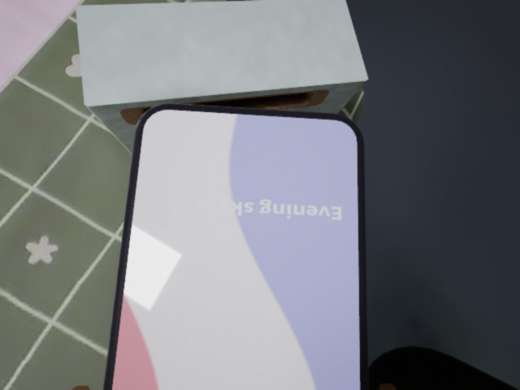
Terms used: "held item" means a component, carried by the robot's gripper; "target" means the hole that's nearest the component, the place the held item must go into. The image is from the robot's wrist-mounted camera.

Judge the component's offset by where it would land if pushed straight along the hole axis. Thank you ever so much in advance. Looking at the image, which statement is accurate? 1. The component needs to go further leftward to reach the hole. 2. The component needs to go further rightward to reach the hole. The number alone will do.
1
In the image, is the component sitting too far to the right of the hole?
Yes
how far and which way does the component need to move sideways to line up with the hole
7.3 mm left
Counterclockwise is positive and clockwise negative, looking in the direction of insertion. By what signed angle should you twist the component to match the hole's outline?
-6°
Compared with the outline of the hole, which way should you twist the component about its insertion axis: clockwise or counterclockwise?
Twist it clockwise.
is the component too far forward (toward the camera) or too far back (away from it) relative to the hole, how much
too far forward, 23.4 mm
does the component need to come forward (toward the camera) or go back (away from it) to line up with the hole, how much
back, 23.4 mm
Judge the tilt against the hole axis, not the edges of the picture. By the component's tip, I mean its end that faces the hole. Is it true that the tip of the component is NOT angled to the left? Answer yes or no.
yes
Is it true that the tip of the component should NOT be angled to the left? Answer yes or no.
no
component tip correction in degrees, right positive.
-14
